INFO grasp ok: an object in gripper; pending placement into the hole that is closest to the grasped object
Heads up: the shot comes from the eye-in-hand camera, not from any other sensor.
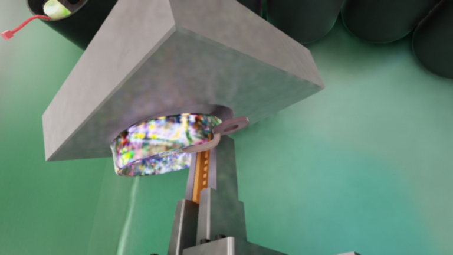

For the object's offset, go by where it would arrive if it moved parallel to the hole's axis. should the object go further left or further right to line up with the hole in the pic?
further right
